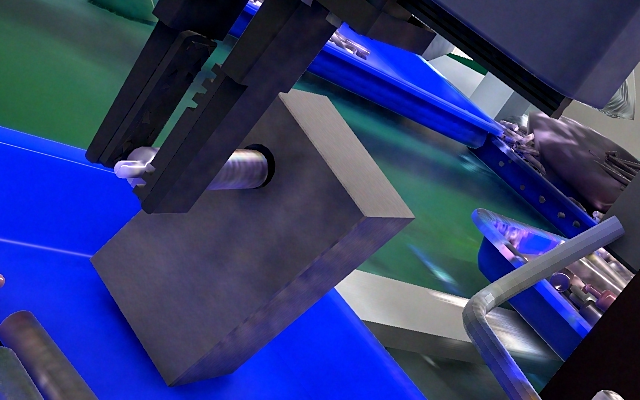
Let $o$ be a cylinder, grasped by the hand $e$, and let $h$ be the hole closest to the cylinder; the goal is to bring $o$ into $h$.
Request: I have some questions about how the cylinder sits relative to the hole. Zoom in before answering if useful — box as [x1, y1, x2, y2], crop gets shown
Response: [200, 130, 300, 230]
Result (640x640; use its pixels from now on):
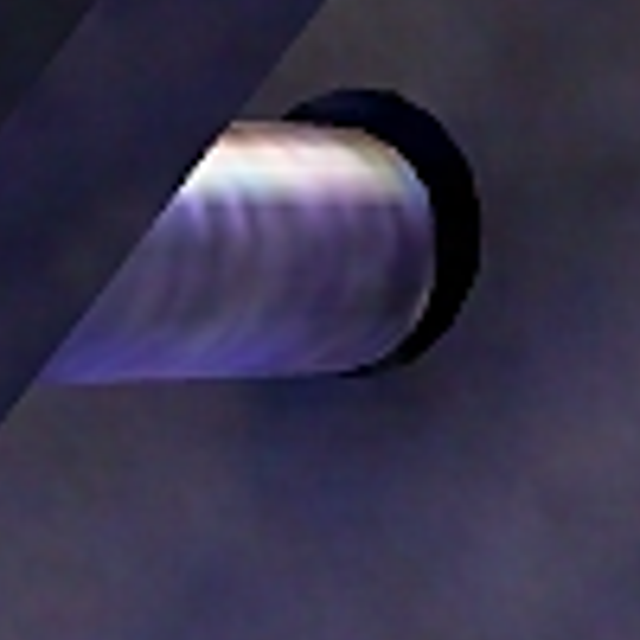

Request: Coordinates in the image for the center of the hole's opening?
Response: (354, 233)

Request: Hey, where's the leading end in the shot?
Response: (336, 248)

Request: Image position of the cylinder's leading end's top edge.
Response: (345, 125)

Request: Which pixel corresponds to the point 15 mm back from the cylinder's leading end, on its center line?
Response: (168, 250)

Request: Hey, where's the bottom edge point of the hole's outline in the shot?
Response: (341, 379)

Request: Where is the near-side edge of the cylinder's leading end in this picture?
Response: (446, 259)

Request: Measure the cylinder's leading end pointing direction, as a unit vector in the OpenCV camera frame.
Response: [0.41, -0.03, 0.91]

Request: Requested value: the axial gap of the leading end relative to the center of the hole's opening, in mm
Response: 1.5 mm

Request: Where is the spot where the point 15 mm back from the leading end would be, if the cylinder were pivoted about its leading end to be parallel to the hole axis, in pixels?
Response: (155, 232)

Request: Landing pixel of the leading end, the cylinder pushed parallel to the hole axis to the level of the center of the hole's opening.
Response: (353, 250)

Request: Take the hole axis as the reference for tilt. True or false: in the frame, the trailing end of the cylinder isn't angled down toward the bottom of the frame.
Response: False

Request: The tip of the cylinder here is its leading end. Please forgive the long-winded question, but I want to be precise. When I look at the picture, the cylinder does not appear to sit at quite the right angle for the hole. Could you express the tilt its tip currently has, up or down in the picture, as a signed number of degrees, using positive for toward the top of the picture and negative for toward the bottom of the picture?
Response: +3°

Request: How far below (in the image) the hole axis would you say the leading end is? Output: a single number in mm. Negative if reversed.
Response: 0.8

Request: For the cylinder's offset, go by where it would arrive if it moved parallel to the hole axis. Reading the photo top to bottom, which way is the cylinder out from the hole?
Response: Toward the bottom

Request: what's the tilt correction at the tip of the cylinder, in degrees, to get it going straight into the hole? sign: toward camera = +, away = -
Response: +3°

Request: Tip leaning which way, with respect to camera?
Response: Away from the camera.
